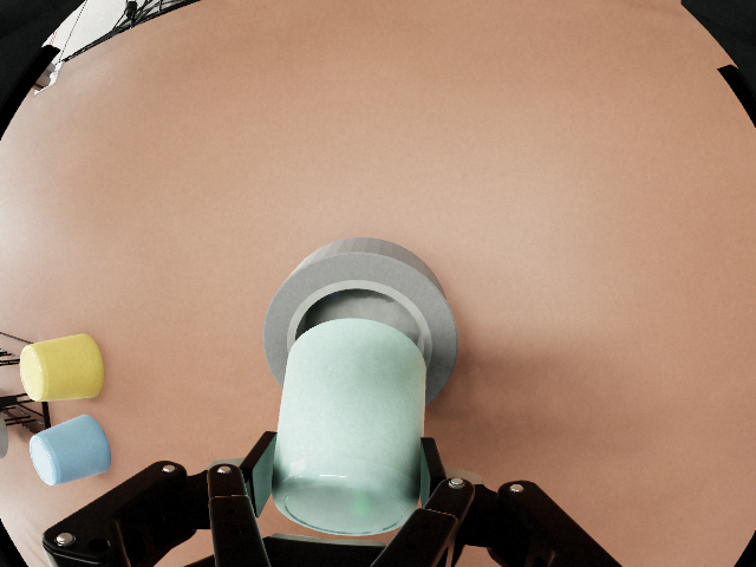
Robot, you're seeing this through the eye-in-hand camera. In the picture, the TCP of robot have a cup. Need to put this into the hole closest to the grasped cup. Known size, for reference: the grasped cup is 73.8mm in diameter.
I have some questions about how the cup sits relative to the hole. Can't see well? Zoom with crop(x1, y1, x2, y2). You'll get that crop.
crop(160, 157, 570, 567)
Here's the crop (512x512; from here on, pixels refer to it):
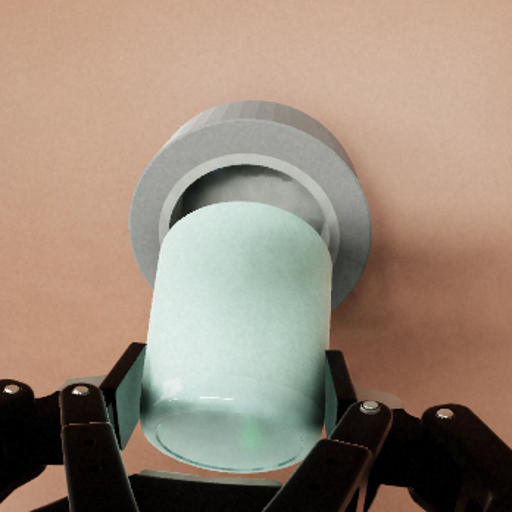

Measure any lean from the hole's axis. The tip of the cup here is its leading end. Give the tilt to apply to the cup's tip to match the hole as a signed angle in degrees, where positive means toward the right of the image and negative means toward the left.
+3°

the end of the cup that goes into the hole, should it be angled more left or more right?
right

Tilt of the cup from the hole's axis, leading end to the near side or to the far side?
Near side

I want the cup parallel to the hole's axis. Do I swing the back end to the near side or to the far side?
Near side

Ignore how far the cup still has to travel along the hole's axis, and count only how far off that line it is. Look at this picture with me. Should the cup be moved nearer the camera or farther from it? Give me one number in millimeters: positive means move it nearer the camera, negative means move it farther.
+4 mm

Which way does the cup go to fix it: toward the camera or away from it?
Toward the camera, 4 mm.

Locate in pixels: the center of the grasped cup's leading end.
[245, 270]

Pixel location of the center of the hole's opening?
[247, 241]

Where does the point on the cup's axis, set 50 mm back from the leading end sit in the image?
[235, 368]

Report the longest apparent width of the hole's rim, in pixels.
161 px

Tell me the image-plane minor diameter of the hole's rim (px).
142 px

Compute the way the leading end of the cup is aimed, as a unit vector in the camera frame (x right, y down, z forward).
[0.02, -0.51, 0.86]

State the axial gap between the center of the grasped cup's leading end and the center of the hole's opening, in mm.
19 mm

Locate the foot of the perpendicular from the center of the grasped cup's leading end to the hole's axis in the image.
[244, 262]

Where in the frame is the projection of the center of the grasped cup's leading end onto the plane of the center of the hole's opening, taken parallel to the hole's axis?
[248, 249]
